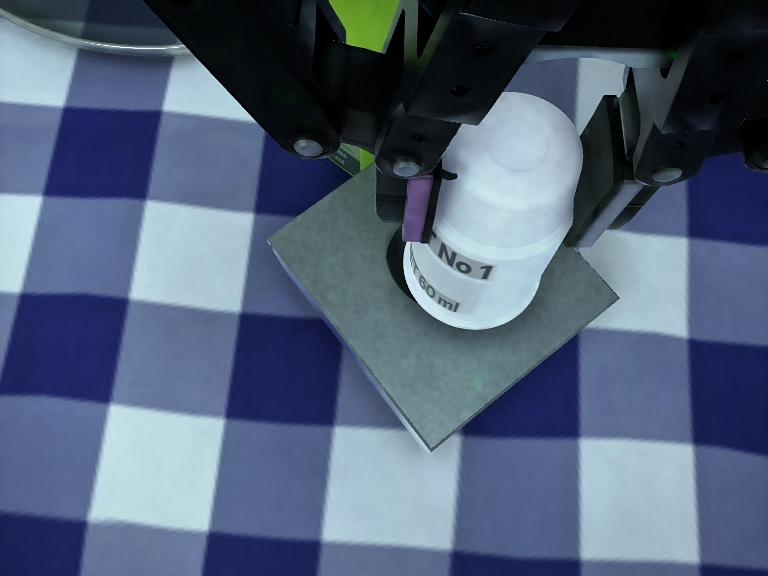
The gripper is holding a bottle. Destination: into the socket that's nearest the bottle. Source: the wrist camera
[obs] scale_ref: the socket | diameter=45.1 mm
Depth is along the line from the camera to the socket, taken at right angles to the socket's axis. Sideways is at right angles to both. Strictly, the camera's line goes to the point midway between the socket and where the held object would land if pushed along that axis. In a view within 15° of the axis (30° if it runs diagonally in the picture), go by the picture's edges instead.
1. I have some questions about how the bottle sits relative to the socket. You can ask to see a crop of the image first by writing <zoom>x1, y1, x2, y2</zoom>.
<zoom>320, 90, 700, 470</zoom>
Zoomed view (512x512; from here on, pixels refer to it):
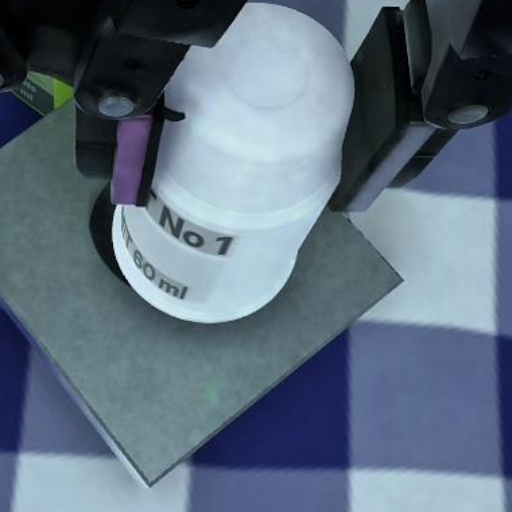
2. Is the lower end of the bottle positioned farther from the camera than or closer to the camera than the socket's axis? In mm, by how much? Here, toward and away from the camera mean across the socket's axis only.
closer, 5.2 mm
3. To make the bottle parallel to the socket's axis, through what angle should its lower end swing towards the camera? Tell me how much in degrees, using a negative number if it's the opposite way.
-6
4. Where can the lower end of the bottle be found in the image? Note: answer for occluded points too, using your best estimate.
(204, 235)
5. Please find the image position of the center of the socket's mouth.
(178, 212)
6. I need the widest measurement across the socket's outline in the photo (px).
182 px
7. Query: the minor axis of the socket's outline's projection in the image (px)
171 px
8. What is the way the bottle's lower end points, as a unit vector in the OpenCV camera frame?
[-0.02, 0.35, 0.94]
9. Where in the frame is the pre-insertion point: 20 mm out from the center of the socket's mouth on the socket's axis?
(186, 185)
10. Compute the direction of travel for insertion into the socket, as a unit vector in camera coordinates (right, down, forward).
[0.01, 0.25, 0.97]
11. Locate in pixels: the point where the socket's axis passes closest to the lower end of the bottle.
(180, 204)
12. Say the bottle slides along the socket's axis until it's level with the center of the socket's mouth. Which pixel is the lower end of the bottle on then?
(201, 241)
